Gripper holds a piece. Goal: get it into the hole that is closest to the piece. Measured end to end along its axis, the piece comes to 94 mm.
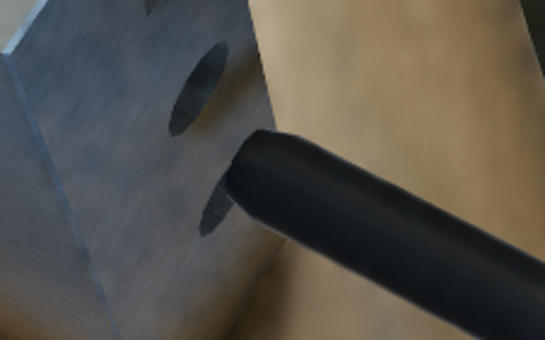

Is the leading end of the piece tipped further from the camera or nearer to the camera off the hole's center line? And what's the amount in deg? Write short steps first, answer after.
If it were straight, the piece would be seen about 76° from end-on
It's seen about 69° from end-on
Its rear end leans 76 - 69 = 7° nearer to the camera, so its leading end points further from the camera
Answer: Further, 7 degrees
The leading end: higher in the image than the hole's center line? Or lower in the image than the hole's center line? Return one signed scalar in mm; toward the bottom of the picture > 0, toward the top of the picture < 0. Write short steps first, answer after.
Leading end at (246, 163), hole at (198, 89)
Gap along the axis ≈ 8.9 mm
Pushed straight in, it lands at (181, 125)
Its miss has a component of 40.2 px toward the bottom of the picture
Scale that way ≈ 8.69 px/mm
Offset = 40.2 / 8.69 = 4.6 mm
Answer: 4.6
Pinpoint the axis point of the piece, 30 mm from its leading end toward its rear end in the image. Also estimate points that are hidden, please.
(471, 280)
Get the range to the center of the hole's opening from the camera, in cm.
42.5 cm
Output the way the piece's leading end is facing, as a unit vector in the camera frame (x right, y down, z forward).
[-0.80, -0.40, 0.45]
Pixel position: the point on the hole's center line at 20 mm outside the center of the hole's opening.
(347, 173)
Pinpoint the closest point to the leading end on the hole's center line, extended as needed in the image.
(264, 126)
